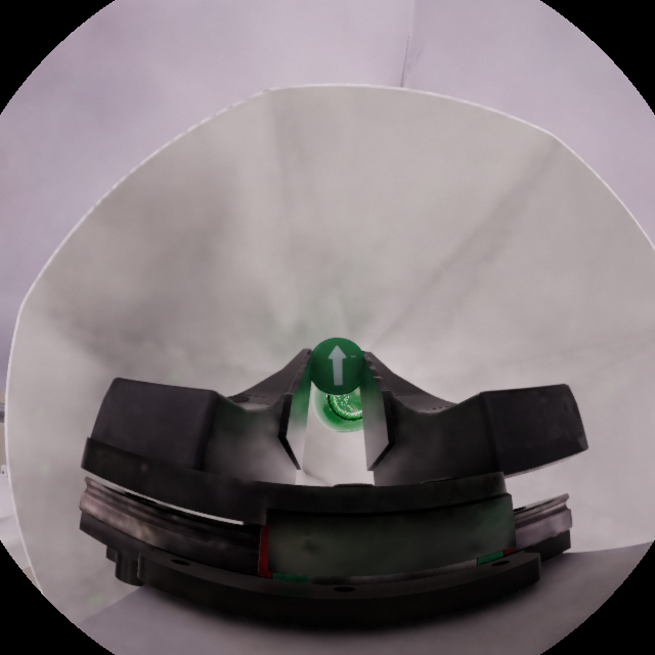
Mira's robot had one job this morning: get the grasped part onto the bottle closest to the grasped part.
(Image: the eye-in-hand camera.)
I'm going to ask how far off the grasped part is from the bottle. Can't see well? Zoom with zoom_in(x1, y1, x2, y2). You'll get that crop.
zoom_in(250, 290, 390, 430)
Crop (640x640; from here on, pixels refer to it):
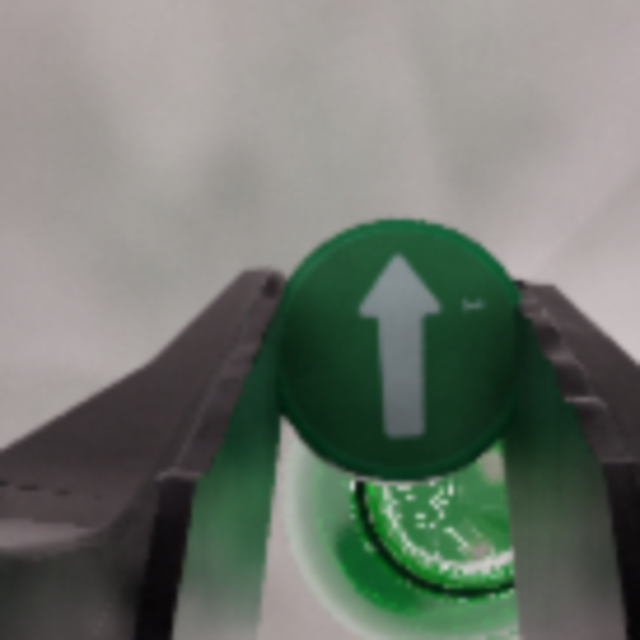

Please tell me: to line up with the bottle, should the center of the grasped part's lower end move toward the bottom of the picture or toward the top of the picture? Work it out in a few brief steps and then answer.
Leading end at [398, 360], bottle at [475, 483]
Gap along the axis ≈ 10.4 mm
Pushed straight on, it lands at [397, 370]
Its miss has a component of 113.9 px toward the top of the picture
Scale that way ≈ 7.88 px/mm
Offset = 113.9 / 7.88 = 14.5 mm
So: Down

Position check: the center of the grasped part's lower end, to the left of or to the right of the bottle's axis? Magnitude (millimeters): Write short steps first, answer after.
Leading end at [398, 360], bottle at [475, 483]
Gap along the axis ≈ 10.4 mm
Pushed straight on, it lands at [397, 370]
Its miss has a component of 77.0 px to the left
Scale that way ≈ 7.95 px/mm
Offset = 77.0 / 7.95 = 9.7 mm
So: Left, 9.7 mm

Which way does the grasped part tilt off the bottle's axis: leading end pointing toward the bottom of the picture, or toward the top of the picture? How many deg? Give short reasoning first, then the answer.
Leading end at [398, 360]
10 mm back along its center line: [400, 350]
If it were straight, that would be at [399, 349]
The difference has a component of 1.0 px toward the bottom of the picture
At about 8.96 px/mm, that's 1.0 / 8.96 = 0.1 mm
Its rear end leans asin(0.1 / 10) = 1° that way, so its leading end points toward the top of the picture
So: Up, 1°

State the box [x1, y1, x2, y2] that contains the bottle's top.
[376, 386, 572, 580]

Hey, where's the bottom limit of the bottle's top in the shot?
[476, 582]

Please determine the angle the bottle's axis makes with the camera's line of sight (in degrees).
4°
